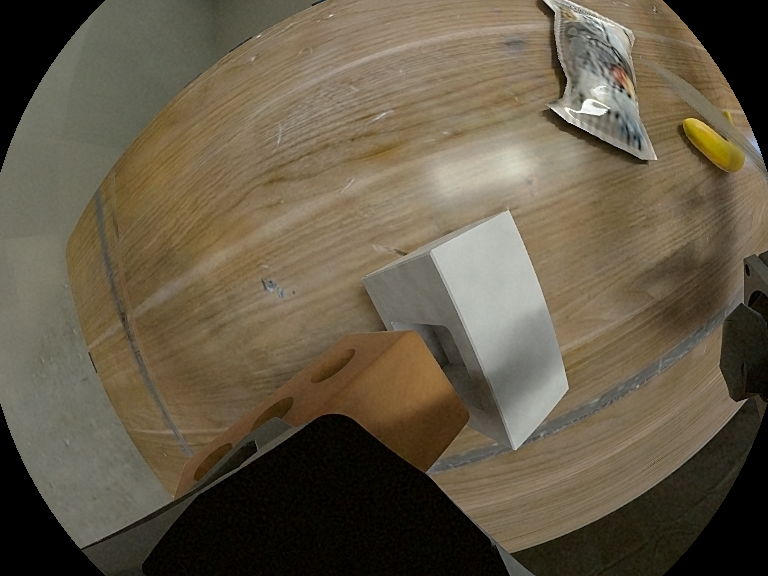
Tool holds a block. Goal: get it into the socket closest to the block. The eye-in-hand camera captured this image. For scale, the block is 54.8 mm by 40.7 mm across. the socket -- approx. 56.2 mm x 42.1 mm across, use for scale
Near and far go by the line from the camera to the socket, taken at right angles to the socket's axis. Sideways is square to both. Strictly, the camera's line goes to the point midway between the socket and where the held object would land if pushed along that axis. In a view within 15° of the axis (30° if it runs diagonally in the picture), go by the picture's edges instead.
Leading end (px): [404, 368]
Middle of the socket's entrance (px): [432, 361]
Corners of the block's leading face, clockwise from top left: [350, 331], [418, 326], [473, 413], [395, 393]
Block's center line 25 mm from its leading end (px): [359, 411]
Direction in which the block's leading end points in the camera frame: [0.68, -0.53, 0.50]
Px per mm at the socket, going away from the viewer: 0.7
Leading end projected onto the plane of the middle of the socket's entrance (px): [435, 347]
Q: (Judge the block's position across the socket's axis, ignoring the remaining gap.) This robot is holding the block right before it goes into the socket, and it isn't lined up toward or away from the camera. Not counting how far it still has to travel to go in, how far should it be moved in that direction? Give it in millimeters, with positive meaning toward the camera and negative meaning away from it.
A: -14.0 mm
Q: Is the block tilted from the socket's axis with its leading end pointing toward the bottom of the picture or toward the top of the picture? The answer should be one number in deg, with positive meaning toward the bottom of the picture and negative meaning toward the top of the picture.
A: -10.6
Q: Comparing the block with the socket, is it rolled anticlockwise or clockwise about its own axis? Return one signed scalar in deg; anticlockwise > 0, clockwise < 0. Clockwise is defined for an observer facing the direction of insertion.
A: -0.5
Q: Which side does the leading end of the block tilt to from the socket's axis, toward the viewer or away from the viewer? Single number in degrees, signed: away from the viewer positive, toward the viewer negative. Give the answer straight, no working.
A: +7.1
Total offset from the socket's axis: 14.7 mm
